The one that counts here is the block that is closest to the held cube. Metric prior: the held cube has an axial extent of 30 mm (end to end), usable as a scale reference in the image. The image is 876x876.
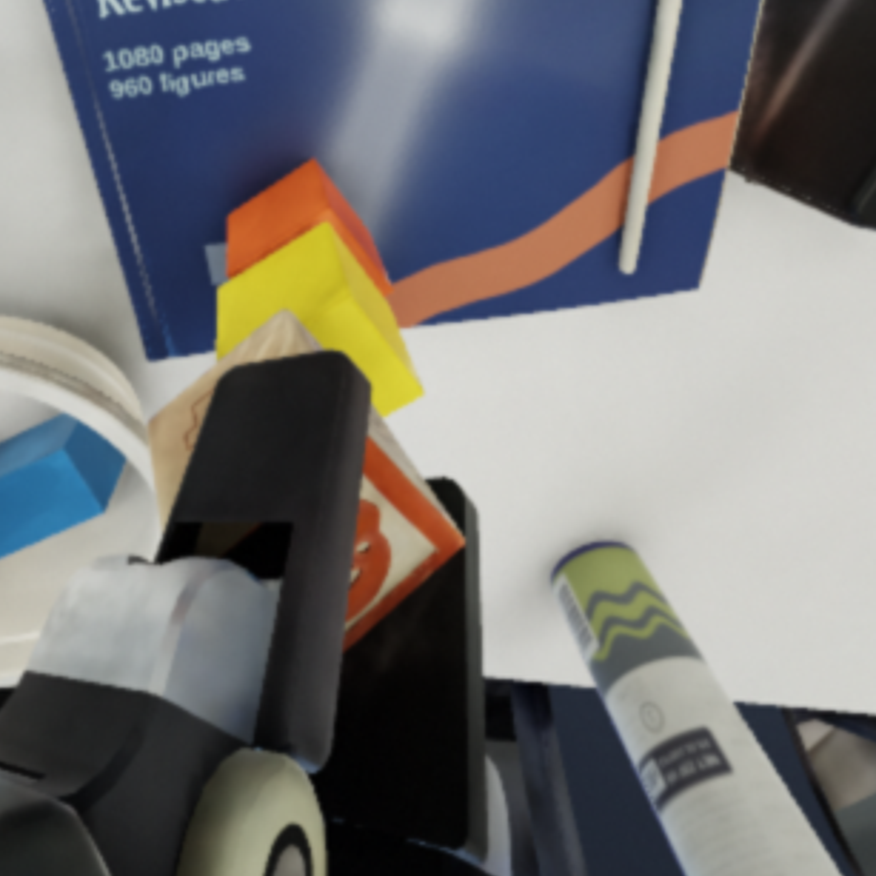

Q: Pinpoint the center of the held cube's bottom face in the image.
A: x=265, y=411
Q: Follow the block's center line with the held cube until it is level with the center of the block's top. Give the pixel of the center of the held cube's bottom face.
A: x=262, y=373
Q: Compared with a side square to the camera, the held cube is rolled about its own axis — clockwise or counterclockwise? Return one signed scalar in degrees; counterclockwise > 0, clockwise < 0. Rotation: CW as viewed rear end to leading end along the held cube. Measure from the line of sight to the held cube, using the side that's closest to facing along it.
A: 18
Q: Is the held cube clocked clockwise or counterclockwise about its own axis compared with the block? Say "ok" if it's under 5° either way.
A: ok
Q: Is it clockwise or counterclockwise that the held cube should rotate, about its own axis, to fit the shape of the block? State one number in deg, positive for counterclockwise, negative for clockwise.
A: -1
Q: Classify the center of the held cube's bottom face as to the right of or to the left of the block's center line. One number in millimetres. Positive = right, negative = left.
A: -11
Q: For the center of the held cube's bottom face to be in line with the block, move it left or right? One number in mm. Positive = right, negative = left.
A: 11
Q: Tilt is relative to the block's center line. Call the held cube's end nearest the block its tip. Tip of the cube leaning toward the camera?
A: No
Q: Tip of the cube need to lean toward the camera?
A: Yes
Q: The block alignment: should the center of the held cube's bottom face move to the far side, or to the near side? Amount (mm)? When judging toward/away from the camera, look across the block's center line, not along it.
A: far side, 6 mm
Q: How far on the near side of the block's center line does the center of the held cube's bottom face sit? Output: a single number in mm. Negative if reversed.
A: 6
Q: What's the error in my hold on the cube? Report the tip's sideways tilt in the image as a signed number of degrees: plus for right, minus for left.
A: -14°
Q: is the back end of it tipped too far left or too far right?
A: right
